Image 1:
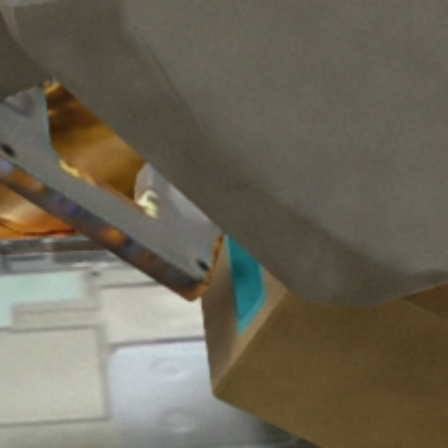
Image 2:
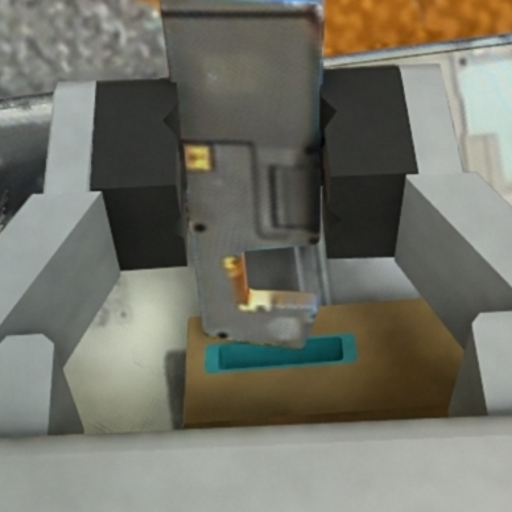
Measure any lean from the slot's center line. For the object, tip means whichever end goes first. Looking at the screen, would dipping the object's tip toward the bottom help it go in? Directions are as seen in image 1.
No
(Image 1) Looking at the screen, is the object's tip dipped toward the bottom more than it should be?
Yes
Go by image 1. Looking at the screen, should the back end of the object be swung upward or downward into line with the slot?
downward
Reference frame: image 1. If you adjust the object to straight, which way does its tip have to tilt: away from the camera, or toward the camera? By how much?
Away from the camera, 3 degrees
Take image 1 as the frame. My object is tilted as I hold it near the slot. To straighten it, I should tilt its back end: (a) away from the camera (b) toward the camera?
b
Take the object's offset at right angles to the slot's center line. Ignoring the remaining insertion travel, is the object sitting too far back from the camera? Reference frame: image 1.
No.
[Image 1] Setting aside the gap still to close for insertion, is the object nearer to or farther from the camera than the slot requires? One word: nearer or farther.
nearer
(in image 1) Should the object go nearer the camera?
No
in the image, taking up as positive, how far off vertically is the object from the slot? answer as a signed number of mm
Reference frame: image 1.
-1.4 mm
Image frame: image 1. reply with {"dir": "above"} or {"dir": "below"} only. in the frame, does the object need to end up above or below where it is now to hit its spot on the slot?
{"dir": "above"}
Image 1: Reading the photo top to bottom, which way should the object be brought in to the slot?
Toward the top
